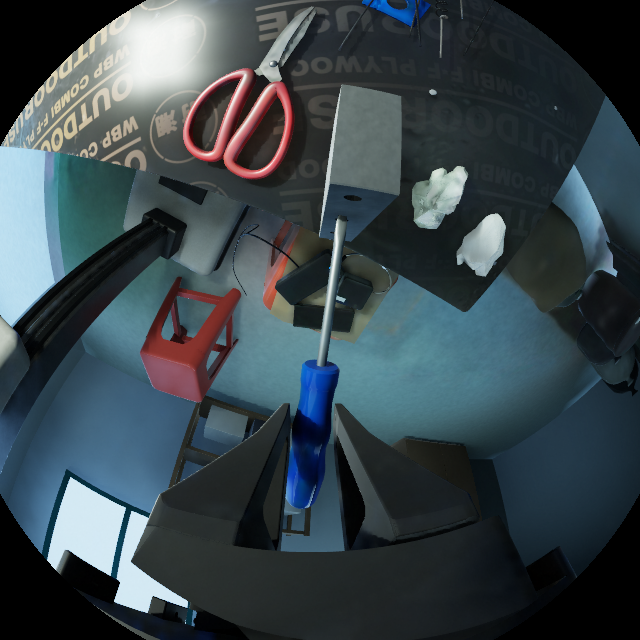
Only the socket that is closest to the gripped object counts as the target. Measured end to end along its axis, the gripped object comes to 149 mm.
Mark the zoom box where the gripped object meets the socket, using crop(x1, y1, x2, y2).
crop(290, 180, 390, 280)
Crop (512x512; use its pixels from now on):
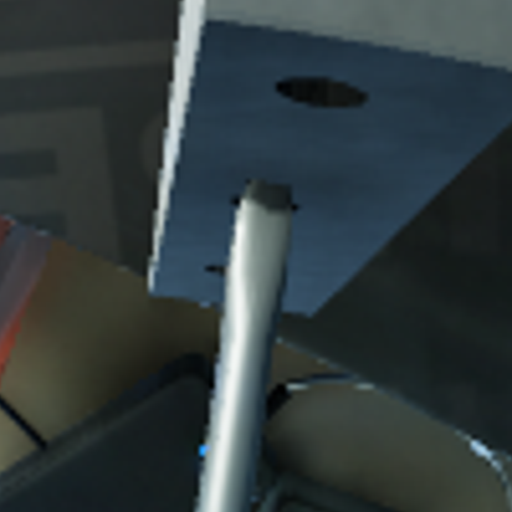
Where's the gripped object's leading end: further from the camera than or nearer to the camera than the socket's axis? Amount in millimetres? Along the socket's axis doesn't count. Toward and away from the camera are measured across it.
nearer, 9.5 mm
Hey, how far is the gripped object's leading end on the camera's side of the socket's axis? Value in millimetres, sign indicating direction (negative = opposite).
9.5
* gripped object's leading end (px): [269, 183]
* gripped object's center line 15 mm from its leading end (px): [244, 364]
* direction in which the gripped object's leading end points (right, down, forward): [0.14, -0.98, -0.15]
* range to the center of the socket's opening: 11.4 cm
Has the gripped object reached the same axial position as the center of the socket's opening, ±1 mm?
yes
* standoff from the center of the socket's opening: 0.7 mm
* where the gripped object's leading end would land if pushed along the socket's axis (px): [270, 175]
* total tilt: 1°
